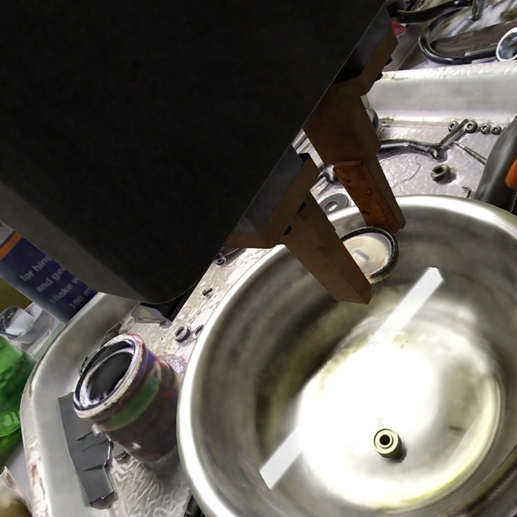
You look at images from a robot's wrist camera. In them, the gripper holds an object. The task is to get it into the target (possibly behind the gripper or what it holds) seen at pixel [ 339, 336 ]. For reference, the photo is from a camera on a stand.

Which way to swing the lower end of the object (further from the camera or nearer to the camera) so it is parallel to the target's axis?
nearer

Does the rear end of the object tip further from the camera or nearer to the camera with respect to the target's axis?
nearer

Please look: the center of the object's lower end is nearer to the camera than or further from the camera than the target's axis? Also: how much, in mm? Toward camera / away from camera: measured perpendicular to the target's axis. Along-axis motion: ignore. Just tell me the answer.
further, 23.3 mm

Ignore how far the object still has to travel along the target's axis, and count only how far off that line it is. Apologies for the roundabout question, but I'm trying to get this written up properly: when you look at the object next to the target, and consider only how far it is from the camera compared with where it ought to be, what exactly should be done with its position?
Move it closer to the camera

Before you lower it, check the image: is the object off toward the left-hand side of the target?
No

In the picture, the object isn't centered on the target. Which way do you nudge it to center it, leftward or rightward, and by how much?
Leftward, 22.6 mm
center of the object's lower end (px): [362, 259]
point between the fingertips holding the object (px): [371, 259]
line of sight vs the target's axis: 43°
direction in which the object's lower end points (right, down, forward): [0.44, 0.62, 0.65]
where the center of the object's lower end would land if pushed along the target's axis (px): [366, 265]
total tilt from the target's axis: 8°
